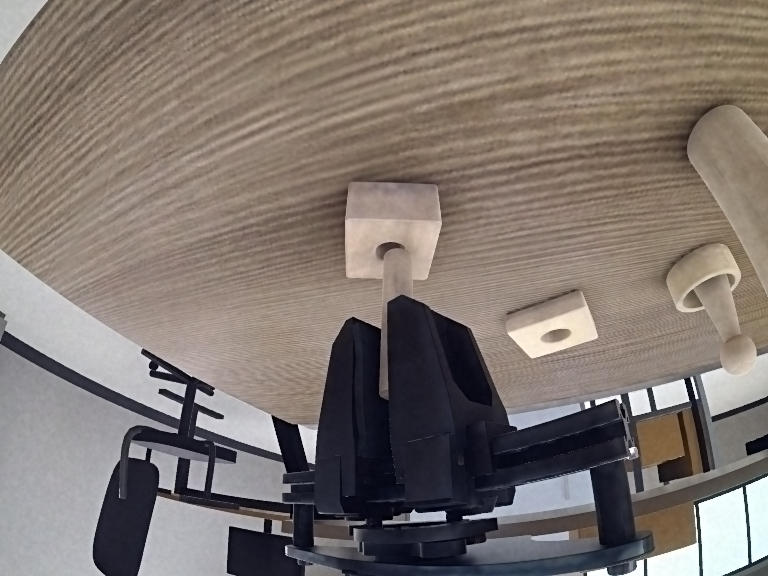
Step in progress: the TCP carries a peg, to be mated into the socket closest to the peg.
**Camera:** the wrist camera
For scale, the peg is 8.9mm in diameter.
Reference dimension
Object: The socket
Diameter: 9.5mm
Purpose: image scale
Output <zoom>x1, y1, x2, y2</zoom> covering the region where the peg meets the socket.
<zoom>350, 210, 450, 310</zoom>
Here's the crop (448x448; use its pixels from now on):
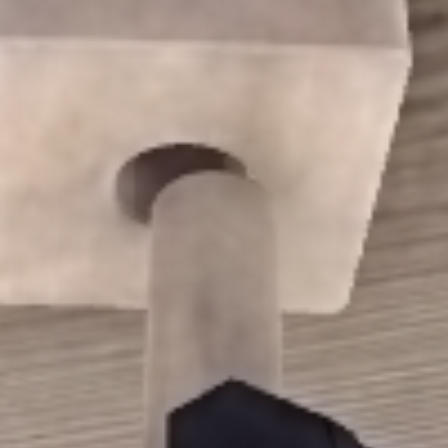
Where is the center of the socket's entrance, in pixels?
(183, 191)
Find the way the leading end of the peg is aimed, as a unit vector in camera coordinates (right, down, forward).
[0.03, -0.79, 0.61]
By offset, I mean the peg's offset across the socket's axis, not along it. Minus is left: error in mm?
2.1 mm
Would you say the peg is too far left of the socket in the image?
No
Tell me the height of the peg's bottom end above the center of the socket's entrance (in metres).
0.0016
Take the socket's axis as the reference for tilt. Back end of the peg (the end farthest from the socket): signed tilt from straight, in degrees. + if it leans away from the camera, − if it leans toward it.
-4.4°
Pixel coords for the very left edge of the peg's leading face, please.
(150, 208)
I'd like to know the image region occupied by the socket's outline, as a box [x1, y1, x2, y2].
[116, 148, 252, 232]
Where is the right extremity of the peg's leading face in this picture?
(277, 208)
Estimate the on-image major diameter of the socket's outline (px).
136
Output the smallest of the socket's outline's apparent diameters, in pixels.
84
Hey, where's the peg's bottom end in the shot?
(214, 208)
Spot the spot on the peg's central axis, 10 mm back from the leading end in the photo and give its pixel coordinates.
(213, 318)
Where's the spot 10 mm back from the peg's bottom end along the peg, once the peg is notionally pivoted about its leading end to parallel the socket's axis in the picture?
(215, 325)
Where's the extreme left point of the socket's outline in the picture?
(115, 192)
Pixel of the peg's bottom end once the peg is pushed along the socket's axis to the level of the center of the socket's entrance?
(213, 190)
